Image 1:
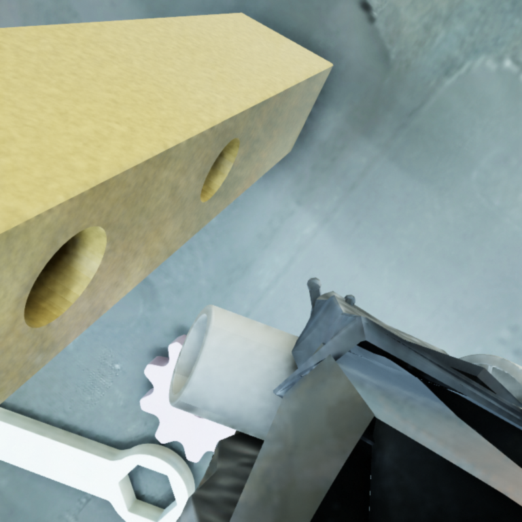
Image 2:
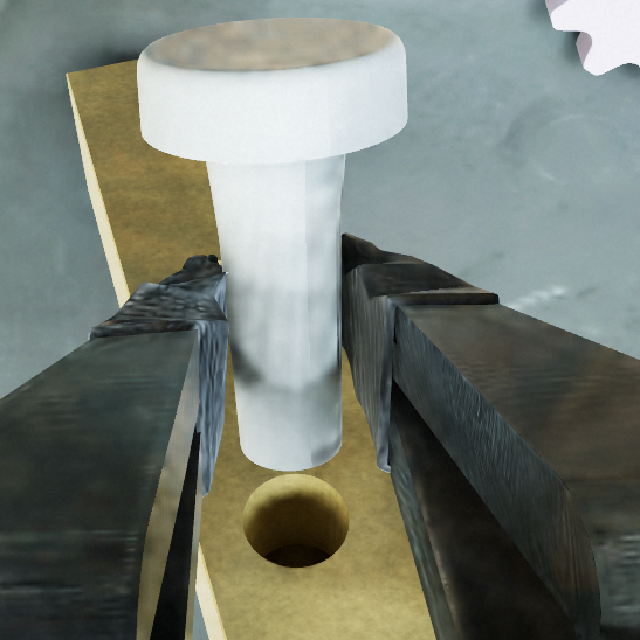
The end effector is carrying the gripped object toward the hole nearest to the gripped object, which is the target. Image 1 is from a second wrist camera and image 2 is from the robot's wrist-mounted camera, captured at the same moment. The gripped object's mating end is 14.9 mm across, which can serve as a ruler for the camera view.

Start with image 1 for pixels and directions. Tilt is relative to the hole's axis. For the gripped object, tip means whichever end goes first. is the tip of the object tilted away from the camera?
no
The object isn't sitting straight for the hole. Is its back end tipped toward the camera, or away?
Away
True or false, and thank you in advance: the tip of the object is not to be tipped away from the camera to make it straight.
False
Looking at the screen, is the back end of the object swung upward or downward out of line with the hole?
upward
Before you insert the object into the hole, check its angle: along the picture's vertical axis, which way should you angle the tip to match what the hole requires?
Up
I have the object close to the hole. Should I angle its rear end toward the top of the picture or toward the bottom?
Bottom
